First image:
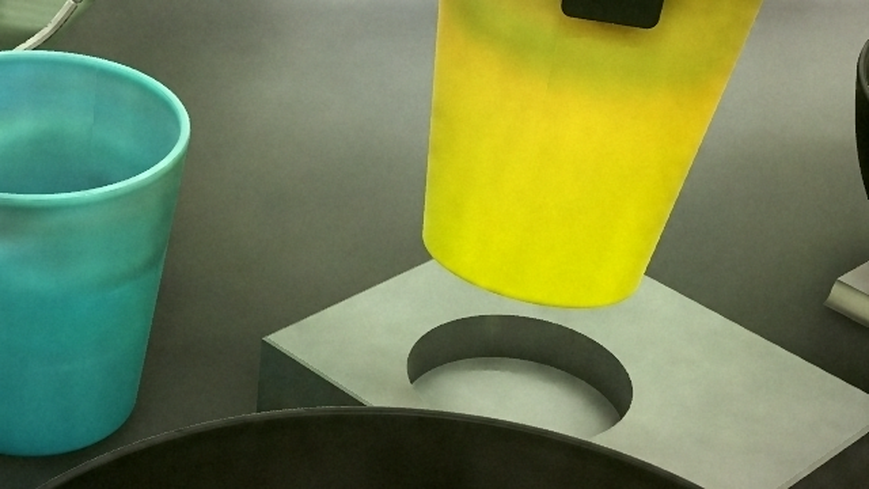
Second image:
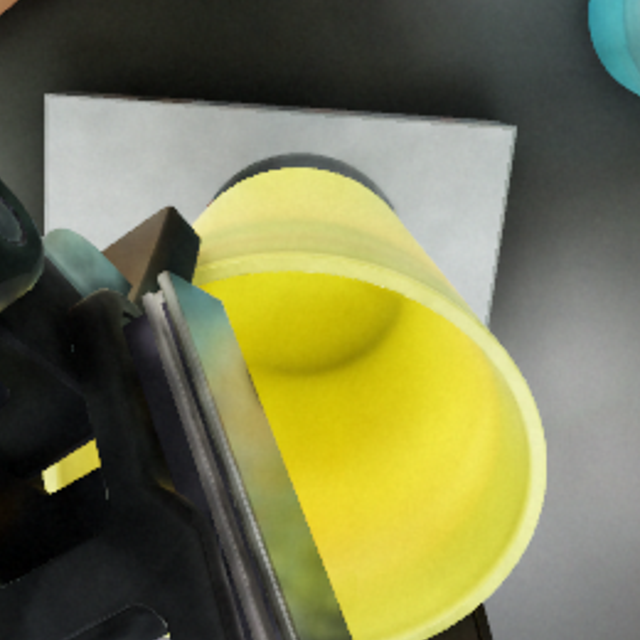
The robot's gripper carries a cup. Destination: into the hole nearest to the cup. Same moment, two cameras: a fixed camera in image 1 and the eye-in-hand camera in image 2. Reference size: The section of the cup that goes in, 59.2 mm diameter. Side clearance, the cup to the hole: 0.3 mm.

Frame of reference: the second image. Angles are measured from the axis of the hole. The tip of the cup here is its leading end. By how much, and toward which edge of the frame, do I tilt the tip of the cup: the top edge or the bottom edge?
10° toward the bottom edge

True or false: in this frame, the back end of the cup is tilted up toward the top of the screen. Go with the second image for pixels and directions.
False

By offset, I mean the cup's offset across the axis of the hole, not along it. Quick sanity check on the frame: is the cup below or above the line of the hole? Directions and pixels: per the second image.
Above

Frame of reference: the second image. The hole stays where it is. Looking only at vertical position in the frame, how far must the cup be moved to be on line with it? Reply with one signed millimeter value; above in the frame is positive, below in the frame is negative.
-3 mm

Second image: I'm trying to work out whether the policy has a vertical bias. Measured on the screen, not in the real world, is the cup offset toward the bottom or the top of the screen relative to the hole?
Top
